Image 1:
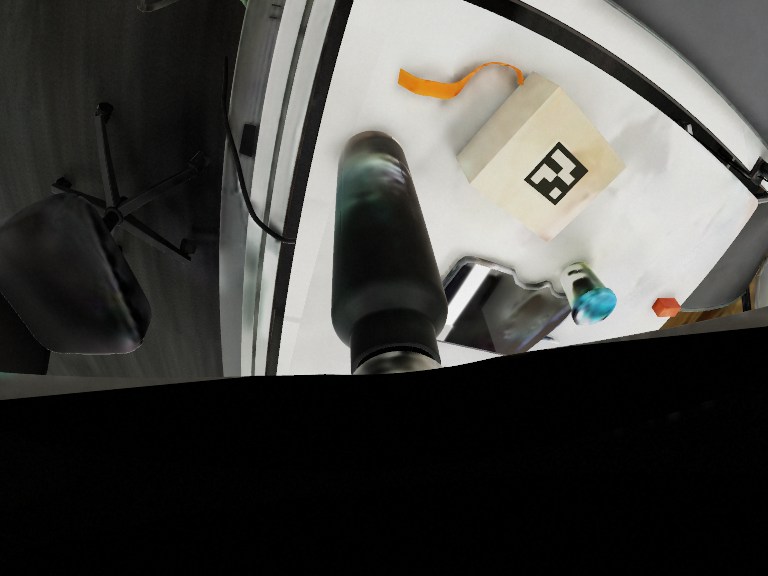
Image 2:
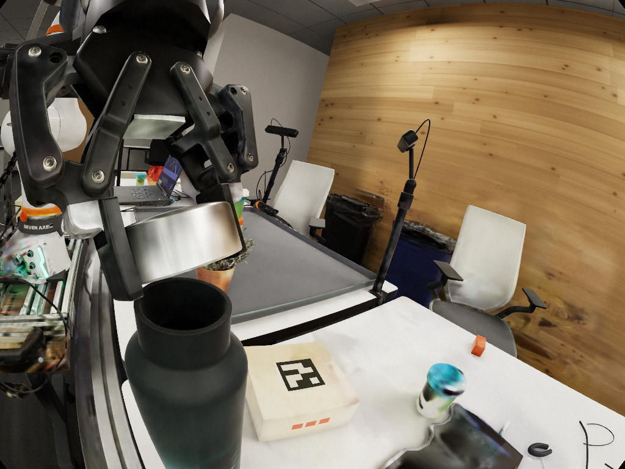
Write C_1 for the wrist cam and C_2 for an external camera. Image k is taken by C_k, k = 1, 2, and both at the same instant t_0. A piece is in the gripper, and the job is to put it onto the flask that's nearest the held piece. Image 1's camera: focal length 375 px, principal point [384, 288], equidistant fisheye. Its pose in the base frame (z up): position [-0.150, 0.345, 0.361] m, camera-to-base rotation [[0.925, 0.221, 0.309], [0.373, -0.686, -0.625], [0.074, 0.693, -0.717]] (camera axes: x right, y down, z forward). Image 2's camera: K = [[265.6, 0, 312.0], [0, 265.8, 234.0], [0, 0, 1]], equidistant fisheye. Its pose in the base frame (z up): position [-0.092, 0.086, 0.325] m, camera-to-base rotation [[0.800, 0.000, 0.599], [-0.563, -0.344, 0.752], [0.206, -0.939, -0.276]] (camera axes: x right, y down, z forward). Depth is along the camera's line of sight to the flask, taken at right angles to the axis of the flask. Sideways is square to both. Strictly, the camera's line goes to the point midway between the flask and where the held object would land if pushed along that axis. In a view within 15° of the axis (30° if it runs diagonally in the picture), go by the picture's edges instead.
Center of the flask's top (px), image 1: [396, 370]
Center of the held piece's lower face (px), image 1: [400, 400]
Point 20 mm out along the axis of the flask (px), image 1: [400, 402]
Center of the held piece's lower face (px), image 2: [183, 266]
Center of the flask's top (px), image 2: [182, 301]
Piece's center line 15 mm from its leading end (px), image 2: [174, 234]
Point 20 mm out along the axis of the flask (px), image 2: [182, 263]
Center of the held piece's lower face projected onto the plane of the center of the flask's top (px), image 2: [183, 301]
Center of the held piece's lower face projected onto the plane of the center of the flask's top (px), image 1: [397, 370]
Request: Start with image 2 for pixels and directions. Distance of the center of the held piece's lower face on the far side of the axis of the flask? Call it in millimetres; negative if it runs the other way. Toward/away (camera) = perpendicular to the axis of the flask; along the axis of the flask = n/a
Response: 0.0
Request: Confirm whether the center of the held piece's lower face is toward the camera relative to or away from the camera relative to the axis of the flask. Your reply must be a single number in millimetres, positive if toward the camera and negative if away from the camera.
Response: 0.0
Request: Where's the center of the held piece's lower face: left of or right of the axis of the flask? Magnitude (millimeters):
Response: 0.5 mm right
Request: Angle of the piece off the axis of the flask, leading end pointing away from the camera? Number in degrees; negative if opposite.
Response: -22.2
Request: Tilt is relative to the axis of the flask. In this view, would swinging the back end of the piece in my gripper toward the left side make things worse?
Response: Yes
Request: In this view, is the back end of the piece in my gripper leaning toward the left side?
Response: Yes
